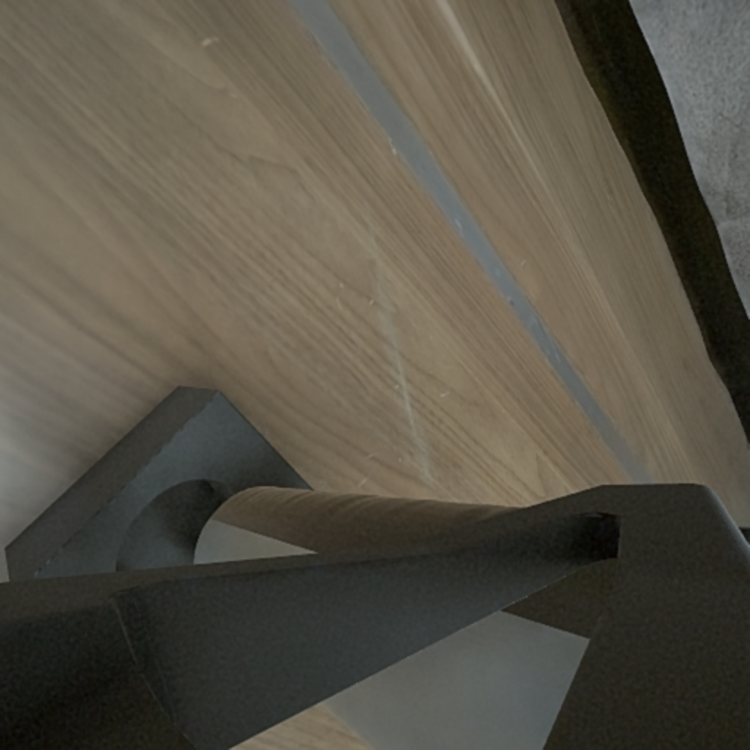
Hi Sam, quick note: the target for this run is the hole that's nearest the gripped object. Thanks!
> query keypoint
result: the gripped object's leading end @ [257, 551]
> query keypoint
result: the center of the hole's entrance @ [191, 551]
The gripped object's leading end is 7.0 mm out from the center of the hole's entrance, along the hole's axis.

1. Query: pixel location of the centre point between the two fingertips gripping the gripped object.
[708, 661]

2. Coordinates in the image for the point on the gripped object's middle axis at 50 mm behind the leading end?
[320, 576]

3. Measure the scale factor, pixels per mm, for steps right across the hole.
3.0

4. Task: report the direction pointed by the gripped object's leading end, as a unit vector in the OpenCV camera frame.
[-0.55, 0.16, 0.82]

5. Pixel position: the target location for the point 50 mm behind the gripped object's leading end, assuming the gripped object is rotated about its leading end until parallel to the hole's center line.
[336, 604]

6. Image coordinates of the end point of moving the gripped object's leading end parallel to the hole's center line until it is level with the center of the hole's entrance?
[249, 545]

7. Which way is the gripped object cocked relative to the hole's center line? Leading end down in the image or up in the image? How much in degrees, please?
down, 10°

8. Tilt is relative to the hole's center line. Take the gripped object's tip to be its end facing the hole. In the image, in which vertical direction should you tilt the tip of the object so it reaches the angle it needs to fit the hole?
Up

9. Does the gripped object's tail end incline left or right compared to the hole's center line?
left

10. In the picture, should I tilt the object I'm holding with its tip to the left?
Yes
